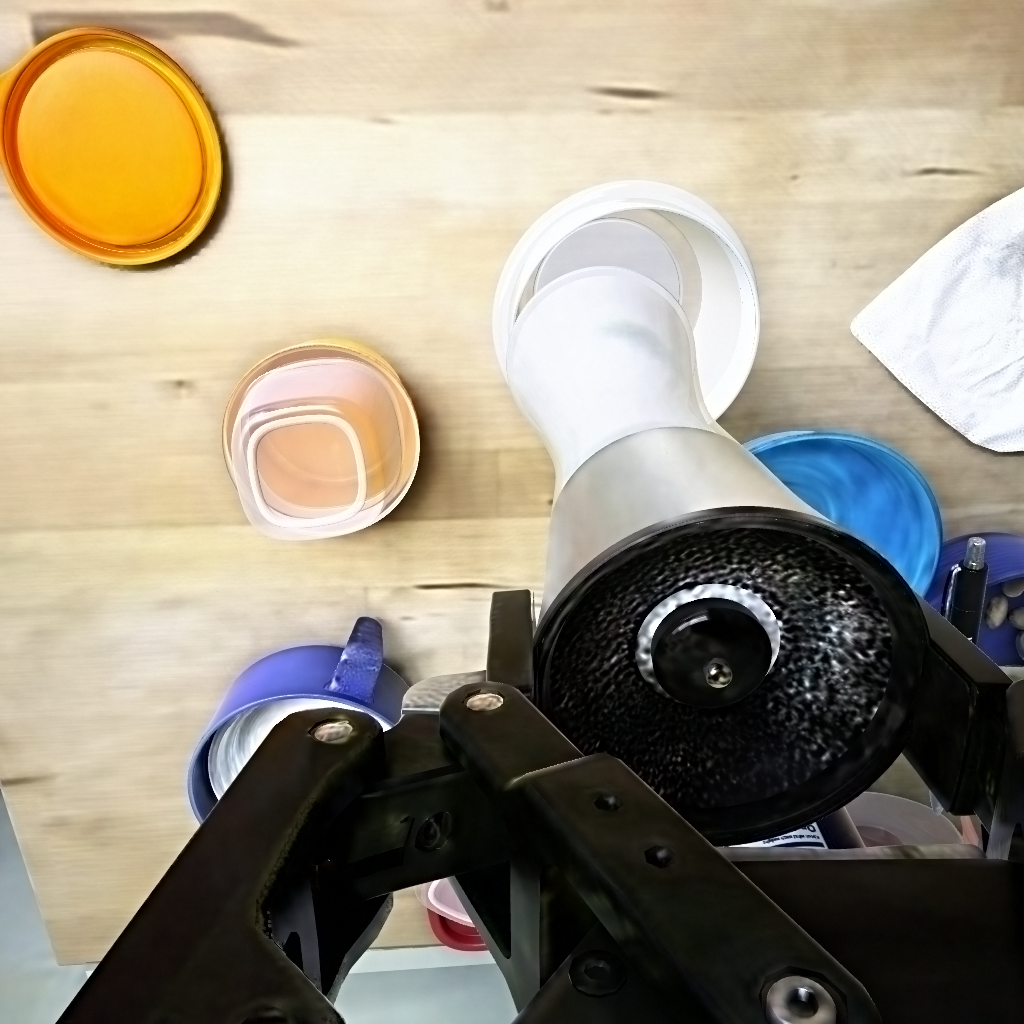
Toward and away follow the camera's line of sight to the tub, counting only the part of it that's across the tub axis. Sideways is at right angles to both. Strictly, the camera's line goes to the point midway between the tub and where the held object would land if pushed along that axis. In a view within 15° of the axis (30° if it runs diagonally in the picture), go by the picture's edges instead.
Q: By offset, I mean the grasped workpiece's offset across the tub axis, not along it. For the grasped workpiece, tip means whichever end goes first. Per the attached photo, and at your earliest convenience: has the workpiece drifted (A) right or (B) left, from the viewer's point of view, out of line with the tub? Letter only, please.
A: B

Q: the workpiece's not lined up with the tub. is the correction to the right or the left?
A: to the right

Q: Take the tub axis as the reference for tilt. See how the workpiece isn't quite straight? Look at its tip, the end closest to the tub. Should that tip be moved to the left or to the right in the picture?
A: Left
